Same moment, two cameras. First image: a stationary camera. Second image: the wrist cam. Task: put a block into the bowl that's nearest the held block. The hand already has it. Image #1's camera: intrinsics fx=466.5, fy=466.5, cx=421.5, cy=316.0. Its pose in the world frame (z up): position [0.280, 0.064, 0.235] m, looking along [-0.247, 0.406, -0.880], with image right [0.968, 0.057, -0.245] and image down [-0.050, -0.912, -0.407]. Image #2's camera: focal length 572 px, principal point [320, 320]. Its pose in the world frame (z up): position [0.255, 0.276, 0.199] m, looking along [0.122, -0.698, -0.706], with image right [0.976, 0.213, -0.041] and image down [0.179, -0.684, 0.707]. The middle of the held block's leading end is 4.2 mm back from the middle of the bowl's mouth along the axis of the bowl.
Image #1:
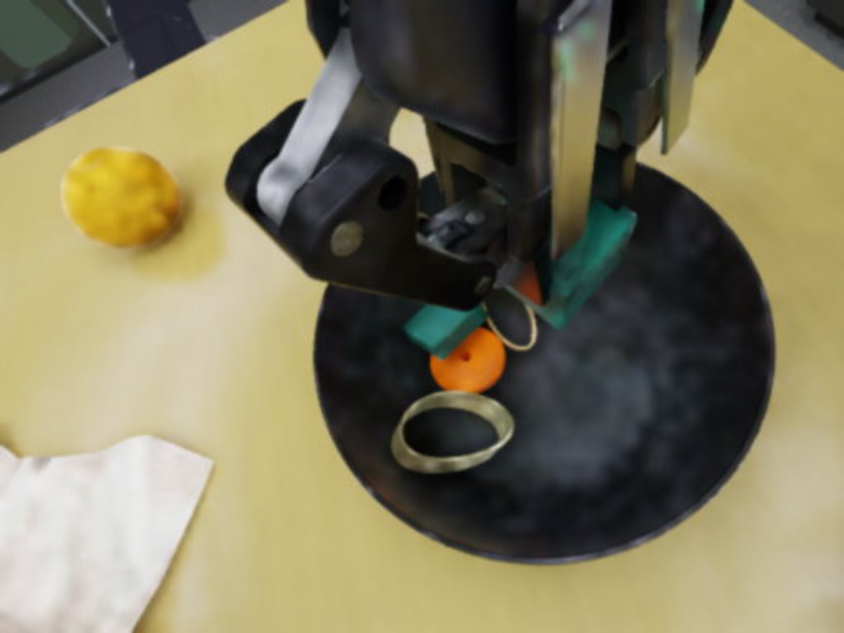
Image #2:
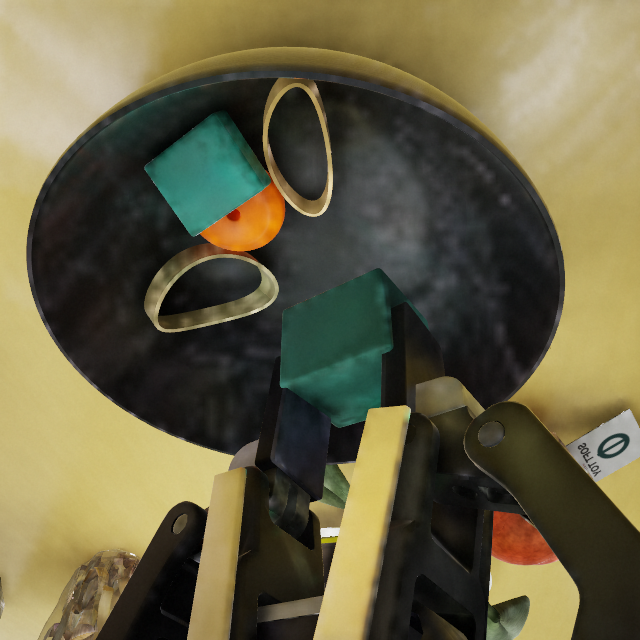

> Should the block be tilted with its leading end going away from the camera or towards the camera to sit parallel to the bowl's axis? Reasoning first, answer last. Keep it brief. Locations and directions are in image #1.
Leading end at [558, 272]
10 mm back along its center line: [559, 262]
If it were straight, that would be at [558, 259]
The difference has a component of 3.1 px towards the camera
At about 2.38 px/mm, that's 3.1 / 2.38 = 1.3 mm
Its back end leans asin(1.3 / 10) = 7° that way, so its leading end points away from the camera
So: Towards
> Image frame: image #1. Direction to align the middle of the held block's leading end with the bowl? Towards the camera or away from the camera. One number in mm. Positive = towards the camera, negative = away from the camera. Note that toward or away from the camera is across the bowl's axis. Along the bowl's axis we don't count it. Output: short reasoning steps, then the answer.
Image #1: leading end at [558, 272], bowl at [515, 316]
Image #2: leading end at [355, 314], bowl at [293, 329]
Let g be the gap along the axis, d the offset away from image #1's camera, and s the offset to the right in image #1
s ≈ 17.1 mm
In image #1 it looks 14.0 mm out along the axis: 0.41 g + 0.91 d - 0.1 s = 14.0
In image #2 it looks -6.5 mm out along the axis: 0.72 g - 0.69 d + 0.07 s = -6.5
Solving: g = 4.1 mm, d = 15.4 mm
So: 15.4
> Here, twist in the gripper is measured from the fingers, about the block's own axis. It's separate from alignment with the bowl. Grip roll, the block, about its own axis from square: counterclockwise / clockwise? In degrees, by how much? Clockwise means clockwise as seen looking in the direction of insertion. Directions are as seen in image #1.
Counterclockwise, 1 deg
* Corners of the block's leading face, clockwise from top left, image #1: [557, 217], [622, 260], [559, 332], [496, 284]
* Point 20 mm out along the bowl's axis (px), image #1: [511, 293]
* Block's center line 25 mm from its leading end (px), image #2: [355, 383]
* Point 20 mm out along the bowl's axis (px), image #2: [288, 375]
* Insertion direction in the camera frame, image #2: [0.04, -0.71, 0.71]
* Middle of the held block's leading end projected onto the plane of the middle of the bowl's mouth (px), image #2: [355, 305]
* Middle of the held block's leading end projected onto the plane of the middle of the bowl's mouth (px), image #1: [558, 277]
